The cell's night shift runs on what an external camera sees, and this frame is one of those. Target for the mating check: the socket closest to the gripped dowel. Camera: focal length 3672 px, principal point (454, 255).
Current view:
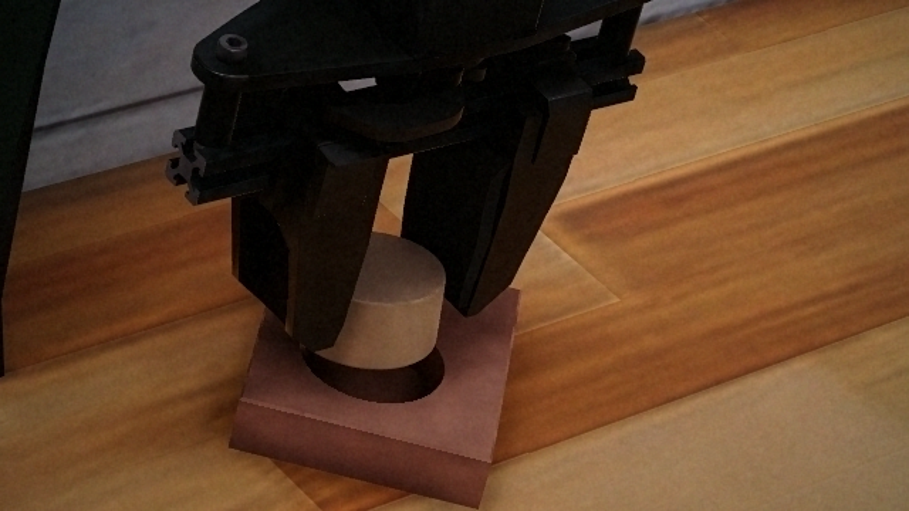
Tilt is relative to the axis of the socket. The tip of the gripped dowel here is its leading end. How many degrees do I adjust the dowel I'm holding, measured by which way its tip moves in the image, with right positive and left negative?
-5.2°
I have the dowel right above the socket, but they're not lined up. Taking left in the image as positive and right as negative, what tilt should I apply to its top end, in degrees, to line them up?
-5.2°
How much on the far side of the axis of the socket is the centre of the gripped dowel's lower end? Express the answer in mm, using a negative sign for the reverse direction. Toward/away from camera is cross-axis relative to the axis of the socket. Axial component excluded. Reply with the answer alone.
1.3
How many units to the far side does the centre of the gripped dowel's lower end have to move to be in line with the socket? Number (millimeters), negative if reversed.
-1.3
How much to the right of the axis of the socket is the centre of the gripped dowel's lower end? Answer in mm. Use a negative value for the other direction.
-2.7
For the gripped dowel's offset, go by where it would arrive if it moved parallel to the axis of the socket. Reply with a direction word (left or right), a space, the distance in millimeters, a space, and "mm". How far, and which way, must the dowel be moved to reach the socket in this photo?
right 2.7 mm
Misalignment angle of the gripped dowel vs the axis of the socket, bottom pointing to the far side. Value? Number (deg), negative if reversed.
-4.9
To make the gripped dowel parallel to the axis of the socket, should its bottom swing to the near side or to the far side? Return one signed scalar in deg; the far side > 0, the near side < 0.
4.9
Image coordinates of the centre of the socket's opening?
(372, 356)
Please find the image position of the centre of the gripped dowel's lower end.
(364, 332)
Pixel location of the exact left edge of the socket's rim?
(301, 338)
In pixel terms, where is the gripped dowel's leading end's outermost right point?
(435, 345)
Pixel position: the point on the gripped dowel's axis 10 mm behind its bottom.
(371, 286)
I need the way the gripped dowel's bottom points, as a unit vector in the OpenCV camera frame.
[-0.14, 0.86, 0.49]
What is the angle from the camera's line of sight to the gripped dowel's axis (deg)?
59.3
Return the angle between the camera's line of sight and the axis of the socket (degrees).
54.0
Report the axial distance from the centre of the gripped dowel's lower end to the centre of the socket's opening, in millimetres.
3.9
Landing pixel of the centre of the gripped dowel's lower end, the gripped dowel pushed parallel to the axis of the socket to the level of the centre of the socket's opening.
(360, 349)
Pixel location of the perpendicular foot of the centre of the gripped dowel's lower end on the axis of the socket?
(377, 340)
